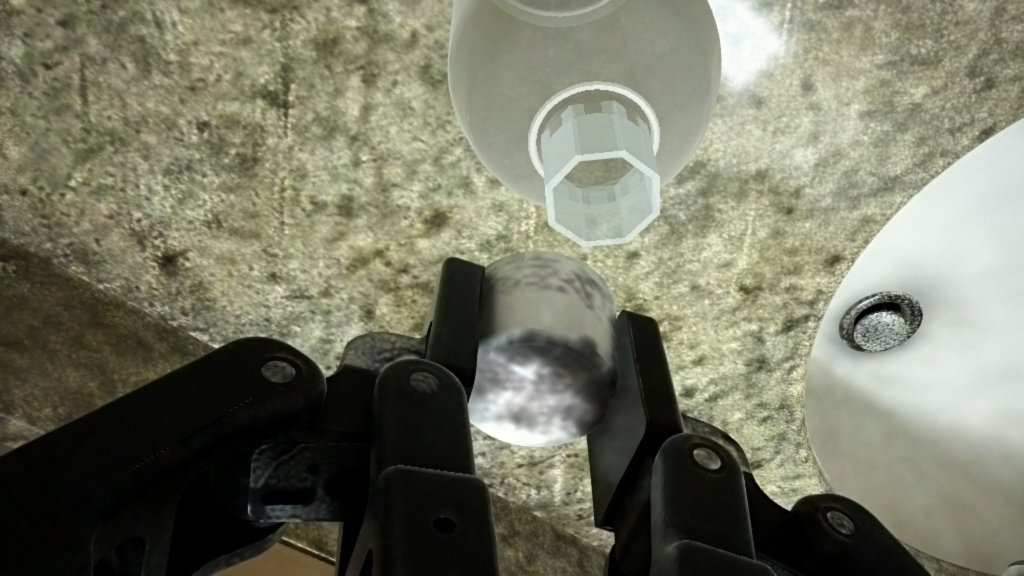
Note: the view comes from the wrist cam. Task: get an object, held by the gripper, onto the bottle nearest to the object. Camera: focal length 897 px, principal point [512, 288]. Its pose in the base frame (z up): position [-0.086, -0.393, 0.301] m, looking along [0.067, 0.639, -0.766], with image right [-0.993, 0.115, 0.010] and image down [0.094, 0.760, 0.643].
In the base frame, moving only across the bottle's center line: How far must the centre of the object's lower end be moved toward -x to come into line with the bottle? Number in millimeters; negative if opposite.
13.9
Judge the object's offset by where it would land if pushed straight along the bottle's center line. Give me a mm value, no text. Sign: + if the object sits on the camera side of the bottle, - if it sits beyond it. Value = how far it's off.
-12.3
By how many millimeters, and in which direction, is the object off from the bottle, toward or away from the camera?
12.3 mm away from the camera
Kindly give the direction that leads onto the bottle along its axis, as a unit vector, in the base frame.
[0.00, 0.00, -1.00]
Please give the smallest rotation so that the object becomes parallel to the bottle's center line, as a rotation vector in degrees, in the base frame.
[-2, -4, 0]
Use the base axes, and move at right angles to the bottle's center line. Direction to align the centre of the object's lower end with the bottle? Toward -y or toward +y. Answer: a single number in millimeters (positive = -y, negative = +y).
12.4
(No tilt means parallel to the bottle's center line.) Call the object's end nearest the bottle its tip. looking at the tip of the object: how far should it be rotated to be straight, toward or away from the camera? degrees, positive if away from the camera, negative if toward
-3°
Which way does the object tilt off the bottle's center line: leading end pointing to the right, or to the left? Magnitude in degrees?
right, 4°
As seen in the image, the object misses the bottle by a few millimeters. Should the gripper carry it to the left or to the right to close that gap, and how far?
To the right, 14.0 mm
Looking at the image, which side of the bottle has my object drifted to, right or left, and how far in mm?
Left, 14.0 mm
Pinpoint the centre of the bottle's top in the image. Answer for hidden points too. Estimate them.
[602, 201]
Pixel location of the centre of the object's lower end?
[539, 312]
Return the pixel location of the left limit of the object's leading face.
[464, 316]
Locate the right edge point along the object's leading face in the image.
[616, 309]
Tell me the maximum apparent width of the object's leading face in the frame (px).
152 px
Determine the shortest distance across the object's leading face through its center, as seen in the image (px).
117 px
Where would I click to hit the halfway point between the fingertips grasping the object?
[537, 326]
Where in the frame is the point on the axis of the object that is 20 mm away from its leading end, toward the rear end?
[534, 387]
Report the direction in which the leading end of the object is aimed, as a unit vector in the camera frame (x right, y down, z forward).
[0.07, -0.61, 0.79]
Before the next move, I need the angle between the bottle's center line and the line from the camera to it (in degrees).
35°
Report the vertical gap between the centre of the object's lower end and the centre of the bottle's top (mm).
16.4 mm
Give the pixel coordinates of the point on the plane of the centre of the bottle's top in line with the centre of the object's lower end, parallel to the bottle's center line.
[536, 258]
